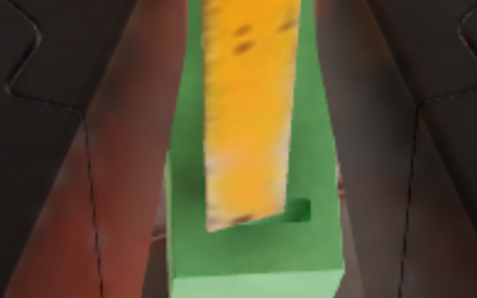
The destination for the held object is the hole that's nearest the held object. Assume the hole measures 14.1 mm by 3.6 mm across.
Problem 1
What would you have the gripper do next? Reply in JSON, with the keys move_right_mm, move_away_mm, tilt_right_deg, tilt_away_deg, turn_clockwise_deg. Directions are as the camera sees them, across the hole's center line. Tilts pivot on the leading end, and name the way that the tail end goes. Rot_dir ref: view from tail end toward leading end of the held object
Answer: {"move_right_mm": 2.4, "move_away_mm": 3.5, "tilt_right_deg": 4, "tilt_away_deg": -4, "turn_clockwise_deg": 12}
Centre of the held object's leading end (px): x=245, y=219
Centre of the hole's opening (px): x=263, y=211
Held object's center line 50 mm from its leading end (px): x=246, y=70
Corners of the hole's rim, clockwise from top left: x=215, y=202, x=310, y=198, x=311, y=221, x=216, y=225
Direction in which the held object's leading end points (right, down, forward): [-0.06, 0.52, 0.85]
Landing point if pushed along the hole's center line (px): x=243, y=231
